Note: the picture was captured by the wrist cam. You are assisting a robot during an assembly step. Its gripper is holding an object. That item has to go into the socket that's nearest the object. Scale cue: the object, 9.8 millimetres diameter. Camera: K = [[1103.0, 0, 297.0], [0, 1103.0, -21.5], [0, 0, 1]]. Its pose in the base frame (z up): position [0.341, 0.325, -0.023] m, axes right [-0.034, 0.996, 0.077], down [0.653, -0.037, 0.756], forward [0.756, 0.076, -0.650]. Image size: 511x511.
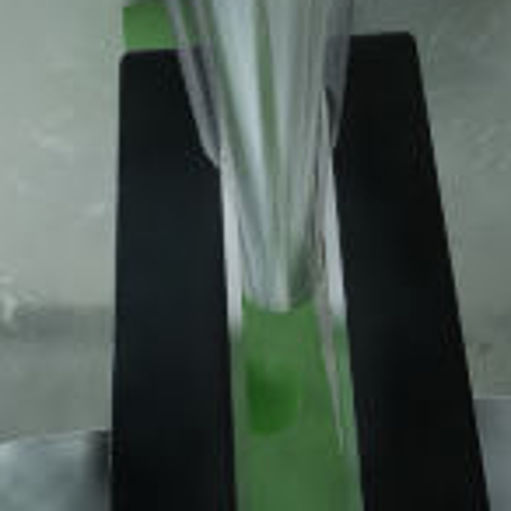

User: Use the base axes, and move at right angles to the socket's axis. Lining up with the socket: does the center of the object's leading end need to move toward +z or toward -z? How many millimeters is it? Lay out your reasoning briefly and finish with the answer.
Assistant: Move to the right ≈ -1.5 mm, along [0.00, 1.00, 0.10]
Move away from the viewer ≈ -1.7 mm, along [0.00, 0.10, -1.00]
z: -1.5 × 0.1 + -1.7 × -1.0 = 1.5 mm
Answer: 1.5 mm +z
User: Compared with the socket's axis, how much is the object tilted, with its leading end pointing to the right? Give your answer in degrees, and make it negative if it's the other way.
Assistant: 2
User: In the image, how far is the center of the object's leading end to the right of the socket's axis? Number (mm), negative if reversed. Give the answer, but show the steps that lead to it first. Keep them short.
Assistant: Leading end at [279, 267], socket at [262, 395]
Gap along the axis ≈ 34.0 mm
Pushed straight in, it lands at [274, 382]
Its miss has a component of 11.0 px to the right
Scale that way ≈ 7.45 px/mm
Offset = 11.0 / 7.45 = 1.5 mm
Answer: 1.5
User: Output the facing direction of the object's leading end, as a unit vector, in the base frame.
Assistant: [0.96, 0.05, -0.26]
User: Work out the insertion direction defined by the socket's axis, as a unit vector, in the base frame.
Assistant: [1.00, 0.00, 0.00]
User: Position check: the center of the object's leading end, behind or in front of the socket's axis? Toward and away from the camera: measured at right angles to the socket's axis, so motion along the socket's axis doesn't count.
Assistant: behind
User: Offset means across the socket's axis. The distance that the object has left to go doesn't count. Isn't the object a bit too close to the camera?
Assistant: No
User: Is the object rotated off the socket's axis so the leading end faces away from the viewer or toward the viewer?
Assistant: away
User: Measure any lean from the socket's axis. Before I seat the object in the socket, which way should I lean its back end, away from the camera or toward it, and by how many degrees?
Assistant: Away from the camera, by 15 degrees.
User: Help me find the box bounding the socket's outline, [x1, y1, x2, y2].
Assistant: [223, 356, 301, 435]
